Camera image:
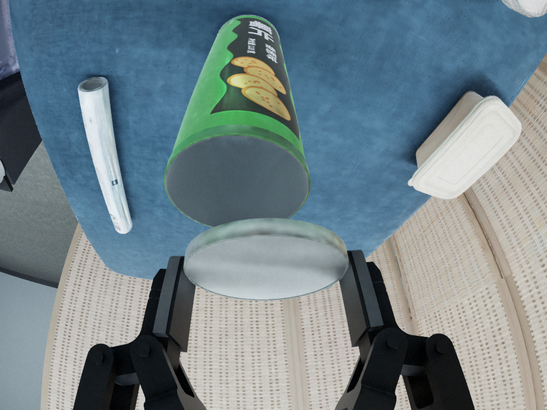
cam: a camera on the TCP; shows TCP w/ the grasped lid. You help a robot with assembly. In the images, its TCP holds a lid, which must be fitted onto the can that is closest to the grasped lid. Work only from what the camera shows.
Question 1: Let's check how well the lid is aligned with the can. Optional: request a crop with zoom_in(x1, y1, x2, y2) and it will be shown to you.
zoom_in(80, 0, 410, 330)
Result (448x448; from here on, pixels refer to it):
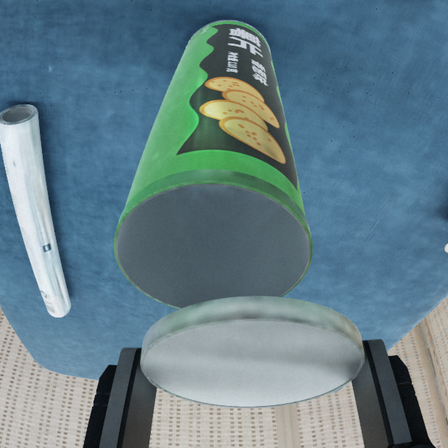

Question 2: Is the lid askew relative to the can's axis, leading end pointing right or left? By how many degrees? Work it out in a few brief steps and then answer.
Leading end at [252, 356]
10 mm back along its center line: [253, 386]
If it were straight, that would be at [253, 386]
The difference has a component of 0.4 px left
At about 3.25 px/mm, that's 0.4 / 3.25 = 0.1 mm
Its back end leans asin(0.1 / 10) = 1° that way, so its leading end points right
=> right, 1 degree

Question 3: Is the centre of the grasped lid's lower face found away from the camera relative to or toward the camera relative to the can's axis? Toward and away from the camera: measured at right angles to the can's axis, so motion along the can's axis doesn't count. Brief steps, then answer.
Leading end at [252, 356], can at [212, 261]
Gap along the axis ≈ 29.4 mm
Pushed straight on, it lands at [249, 282]
Its miss has a component of 21.3 px away from the camera
Scale that way ≈ 1.76 px/mm
Offset = 21.3 / 1.76 = 12.1 mm
=> away
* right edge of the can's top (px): [312, 262]
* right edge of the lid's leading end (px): [356, 354]
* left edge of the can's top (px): [115, 262]
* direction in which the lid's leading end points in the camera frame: [-0.04, -0.80, 0.60]
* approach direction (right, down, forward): [-0.05, -0.80, 0.60]
